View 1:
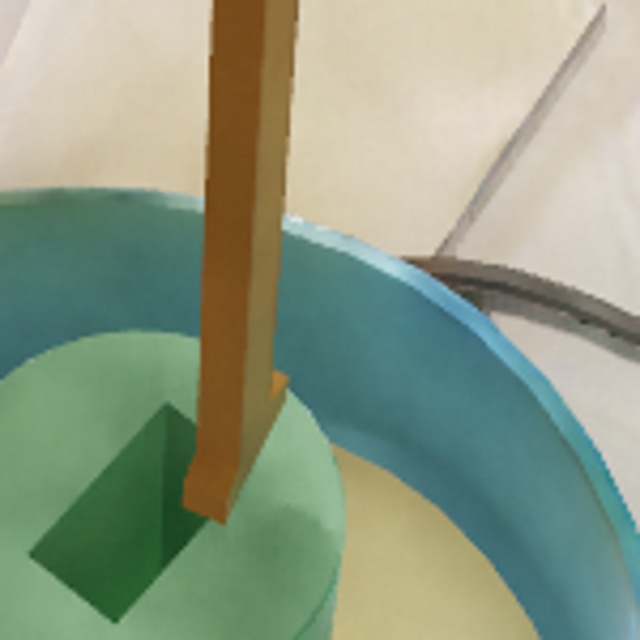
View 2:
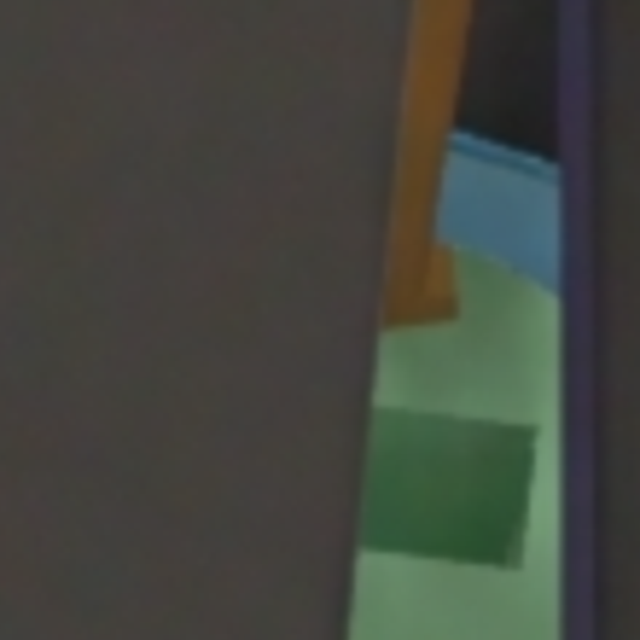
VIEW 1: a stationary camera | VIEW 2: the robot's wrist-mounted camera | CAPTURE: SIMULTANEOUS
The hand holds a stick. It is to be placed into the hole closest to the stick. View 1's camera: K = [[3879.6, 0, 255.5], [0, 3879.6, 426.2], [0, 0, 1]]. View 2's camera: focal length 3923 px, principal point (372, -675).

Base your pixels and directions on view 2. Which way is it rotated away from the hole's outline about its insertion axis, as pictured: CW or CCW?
CCW
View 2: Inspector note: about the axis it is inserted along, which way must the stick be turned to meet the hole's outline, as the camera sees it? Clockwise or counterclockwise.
clockwise
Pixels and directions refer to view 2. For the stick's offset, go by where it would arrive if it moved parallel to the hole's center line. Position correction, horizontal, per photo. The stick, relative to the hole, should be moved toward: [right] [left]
Right
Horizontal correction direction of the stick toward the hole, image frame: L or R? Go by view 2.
R
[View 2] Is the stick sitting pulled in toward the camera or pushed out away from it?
Pushed out away from the camera, 5 mm.
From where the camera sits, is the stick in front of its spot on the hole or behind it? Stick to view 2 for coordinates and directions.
behind
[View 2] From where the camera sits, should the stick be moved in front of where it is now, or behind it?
in front
